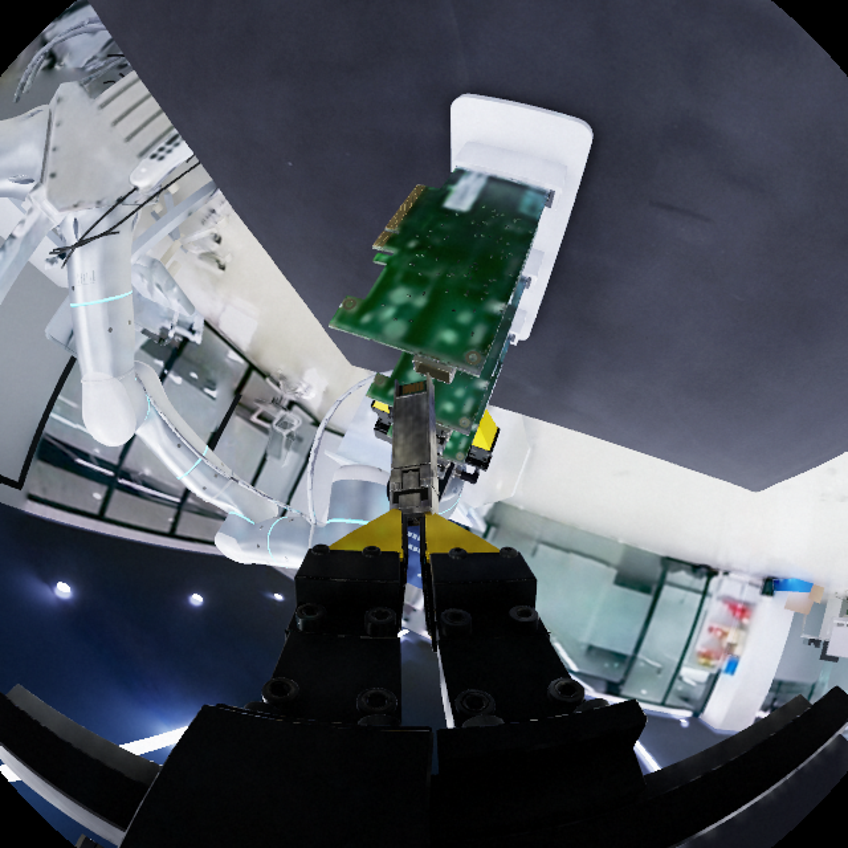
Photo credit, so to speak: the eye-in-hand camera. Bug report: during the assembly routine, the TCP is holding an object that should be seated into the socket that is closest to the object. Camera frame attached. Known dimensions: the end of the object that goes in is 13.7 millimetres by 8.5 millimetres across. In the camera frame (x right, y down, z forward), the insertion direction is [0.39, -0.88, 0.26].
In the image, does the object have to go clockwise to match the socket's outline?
Yes.

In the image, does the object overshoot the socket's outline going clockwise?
No.

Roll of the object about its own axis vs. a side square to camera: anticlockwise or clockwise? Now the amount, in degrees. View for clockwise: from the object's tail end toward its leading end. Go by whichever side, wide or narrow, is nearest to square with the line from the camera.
anticlockwise, 17°

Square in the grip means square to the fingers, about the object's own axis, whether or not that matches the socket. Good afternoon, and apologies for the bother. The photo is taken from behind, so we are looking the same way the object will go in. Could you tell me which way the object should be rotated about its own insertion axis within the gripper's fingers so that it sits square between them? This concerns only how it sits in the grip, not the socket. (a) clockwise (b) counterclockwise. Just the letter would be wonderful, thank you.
a

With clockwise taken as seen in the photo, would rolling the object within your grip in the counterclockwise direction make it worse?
Yes

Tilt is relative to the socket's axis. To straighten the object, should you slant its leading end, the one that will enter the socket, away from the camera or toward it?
toward

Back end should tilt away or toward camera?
away

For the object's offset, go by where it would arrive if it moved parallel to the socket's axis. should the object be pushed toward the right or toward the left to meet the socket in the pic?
toward the right

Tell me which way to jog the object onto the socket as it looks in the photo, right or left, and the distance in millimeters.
Right, 4.6 millimeters

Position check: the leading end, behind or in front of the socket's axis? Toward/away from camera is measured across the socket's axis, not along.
behind

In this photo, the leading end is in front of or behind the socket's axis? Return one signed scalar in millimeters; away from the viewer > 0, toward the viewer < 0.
5.5
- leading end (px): (414, 381)
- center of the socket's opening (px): (432, 372)
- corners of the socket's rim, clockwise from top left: (413, 360), (449, 372), (449, 383), (416, 371)
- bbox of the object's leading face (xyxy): [394, 370, 434, 391]
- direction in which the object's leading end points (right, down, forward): [-0.01, -0.81, 0.58]
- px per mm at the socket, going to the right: 2.6
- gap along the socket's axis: 4.3 mm
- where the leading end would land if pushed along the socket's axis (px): (418, 372)
